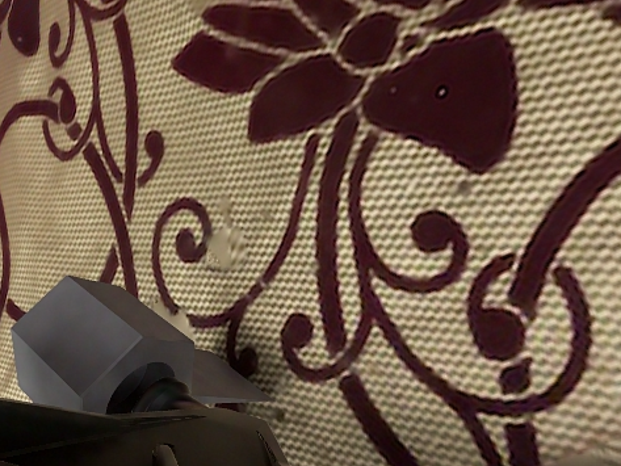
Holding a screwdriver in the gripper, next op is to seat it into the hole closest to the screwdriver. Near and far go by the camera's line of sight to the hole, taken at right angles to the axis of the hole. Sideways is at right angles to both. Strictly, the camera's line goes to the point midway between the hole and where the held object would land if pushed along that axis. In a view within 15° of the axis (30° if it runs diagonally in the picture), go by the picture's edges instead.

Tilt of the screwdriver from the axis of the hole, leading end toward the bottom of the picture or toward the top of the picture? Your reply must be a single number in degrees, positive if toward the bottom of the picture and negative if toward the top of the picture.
7
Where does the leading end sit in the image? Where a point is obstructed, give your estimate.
[154, 407]
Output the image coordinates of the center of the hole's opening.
[141, 399]
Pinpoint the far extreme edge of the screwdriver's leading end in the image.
[167, 419]
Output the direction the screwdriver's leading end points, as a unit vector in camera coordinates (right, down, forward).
[-0.76, -0.40, 0.51]
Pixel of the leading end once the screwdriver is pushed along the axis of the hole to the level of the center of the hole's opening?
[142, 397]
